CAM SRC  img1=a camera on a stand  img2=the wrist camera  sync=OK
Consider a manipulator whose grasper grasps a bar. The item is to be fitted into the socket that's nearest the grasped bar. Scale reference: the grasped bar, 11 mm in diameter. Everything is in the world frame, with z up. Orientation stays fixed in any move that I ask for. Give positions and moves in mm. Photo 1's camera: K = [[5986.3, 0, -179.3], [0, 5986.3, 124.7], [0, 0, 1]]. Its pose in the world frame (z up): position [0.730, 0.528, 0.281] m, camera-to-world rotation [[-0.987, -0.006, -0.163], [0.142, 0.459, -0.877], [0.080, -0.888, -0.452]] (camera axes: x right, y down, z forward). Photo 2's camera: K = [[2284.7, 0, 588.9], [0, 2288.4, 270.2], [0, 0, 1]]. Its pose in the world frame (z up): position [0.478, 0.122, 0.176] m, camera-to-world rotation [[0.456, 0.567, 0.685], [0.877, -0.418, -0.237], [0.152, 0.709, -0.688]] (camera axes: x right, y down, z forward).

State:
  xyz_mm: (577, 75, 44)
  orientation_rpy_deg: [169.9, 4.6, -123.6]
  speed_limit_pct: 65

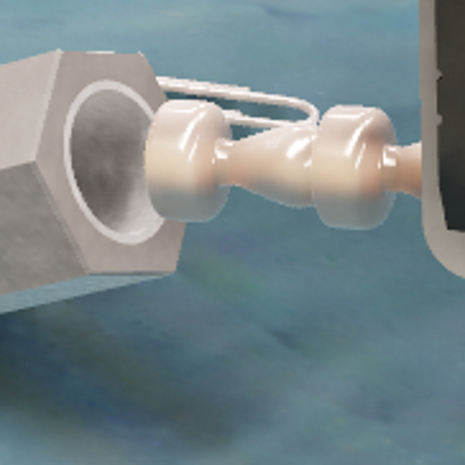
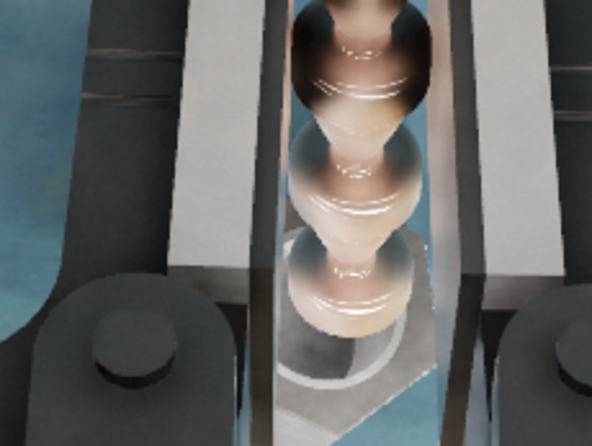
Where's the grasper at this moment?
(577, 75, 44)

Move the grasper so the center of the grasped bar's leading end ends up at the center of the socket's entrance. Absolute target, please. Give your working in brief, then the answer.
Now at (577, 75, 44)
Move by (3, -4, -3)
x: 577 + 3 = 580
y: 75 - 4 = 71
z: 44 - 3 = 41
=> (580, 71, 41)

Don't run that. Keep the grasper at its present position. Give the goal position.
(577, 75, 44)
